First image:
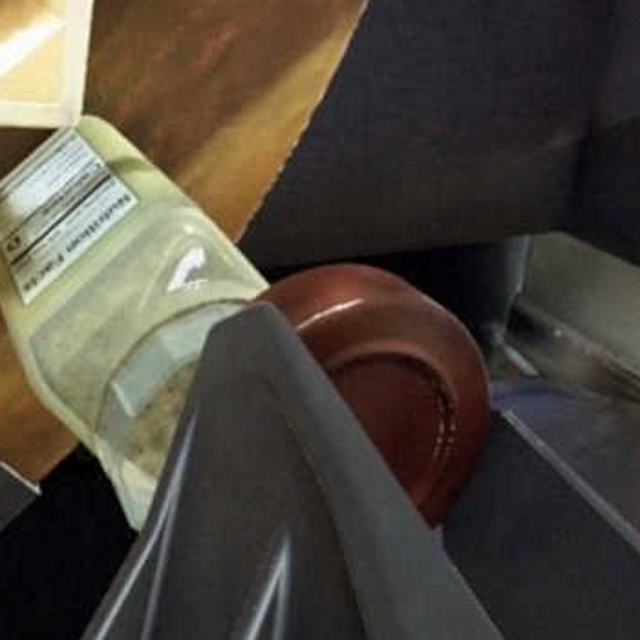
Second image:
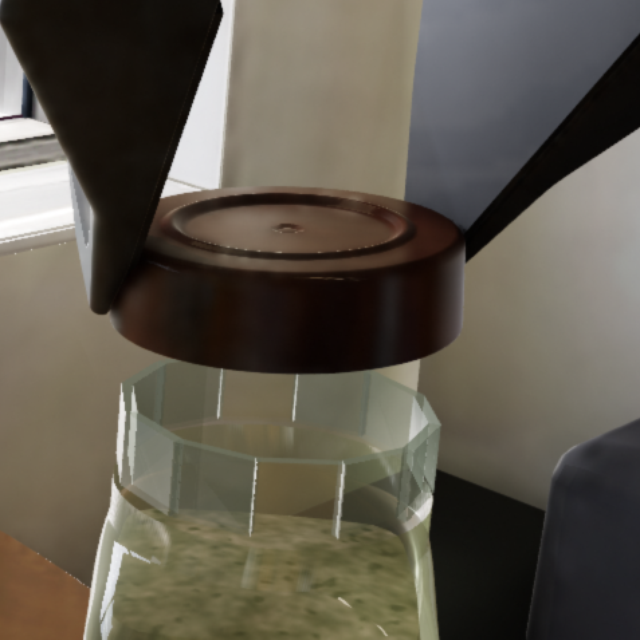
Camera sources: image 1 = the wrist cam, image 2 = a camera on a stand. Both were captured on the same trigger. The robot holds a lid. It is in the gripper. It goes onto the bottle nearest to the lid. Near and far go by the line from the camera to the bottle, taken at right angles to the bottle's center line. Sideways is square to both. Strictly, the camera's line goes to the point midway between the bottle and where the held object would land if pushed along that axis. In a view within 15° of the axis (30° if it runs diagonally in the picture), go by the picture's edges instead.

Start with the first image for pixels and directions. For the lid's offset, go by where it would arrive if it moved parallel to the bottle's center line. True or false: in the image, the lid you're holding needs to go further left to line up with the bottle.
True
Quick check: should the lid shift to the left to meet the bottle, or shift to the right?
It should shift to the left.
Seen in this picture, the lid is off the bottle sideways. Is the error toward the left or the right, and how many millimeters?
Toward the right, 13.6 mm
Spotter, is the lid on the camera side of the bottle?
Yes
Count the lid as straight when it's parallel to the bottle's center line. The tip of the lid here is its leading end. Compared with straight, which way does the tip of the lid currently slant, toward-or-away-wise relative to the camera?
Away from the camera
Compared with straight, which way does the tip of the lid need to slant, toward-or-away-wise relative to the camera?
Toward the camera
